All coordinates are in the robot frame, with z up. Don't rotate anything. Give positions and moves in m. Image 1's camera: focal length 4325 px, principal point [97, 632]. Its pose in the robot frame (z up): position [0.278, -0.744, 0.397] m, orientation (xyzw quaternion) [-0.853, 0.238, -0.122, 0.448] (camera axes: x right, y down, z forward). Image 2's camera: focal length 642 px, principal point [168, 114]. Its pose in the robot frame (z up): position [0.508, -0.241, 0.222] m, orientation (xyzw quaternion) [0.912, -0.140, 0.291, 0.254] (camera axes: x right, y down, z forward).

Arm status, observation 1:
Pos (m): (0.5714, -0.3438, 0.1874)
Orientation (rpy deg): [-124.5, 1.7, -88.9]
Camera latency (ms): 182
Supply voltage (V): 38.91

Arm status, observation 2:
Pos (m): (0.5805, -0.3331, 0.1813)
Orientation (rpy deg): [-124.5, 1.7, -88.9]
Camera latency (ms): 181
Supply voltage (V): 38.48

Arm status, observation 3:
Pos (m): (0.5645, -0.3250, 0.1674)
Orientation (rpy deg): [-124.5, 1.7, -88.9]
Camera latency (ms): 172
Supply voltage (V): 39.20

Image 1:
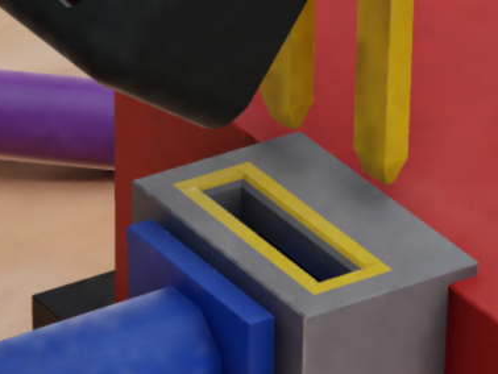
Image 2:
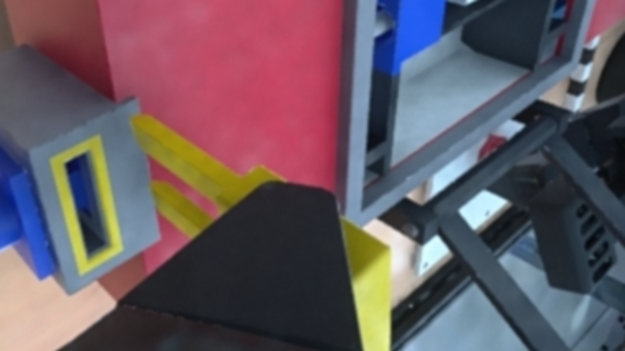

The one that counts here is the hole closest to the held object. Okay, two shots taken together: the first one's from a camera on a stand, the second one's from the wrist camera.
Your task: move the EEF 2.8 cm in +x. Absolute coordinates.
(0.5925, -0.3250, 0.1674)
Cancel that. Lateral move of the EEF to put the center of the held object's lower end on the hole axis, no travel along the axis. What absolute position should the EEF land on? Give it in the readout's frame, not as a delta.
(0.5509, -0.3335, 0.1674)
